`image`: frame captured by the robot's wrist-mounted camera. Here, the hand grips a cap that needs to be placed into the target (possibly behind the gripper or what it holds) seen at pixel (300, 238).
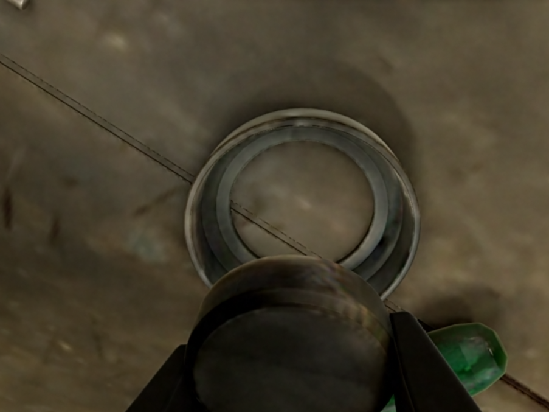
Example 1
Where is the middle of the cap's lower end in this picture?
(292, 335)
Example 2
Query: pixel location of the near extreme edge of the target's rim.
(304, 125)
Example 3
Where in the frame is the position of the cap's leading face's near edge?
(294, 252)
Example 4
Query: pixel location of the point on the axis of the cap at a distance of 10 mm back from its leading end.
(290, 379)
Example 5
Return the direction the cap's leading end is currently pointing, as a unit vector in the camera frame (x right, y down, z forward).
[0.05, -0.58, 0.81]
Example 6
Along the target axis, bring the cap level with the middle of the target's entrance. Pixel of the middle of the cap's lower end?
(298, 197)
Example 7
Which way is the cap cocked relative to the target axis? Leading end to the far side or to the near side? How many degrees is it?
near side, 1°
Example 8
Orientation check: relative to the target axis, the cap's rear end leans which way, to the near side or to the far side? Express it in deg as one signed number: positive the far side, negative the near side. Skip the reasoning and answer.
1
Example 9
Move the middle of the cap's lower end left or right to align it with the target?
right
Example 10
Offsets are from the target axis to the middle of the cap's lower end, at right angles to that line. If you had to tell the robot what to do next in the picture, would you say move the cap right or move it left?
I'd say move it right.
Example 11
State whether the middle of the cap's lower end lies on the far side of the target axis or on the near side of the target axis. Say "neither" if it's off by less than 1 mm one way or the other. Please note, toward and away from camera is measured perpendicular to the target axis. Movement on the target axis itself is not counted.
near side
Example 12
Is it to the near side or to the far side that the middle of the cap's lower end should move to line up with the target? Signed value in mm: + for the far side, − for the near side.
11
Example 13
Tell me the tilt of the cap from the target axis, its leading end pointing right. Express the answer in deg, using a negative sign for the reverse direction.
1
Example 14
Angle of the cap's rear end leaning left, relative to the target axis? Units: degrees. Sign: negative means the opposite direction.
1
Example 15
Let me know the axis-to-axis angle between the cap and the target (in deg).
2°
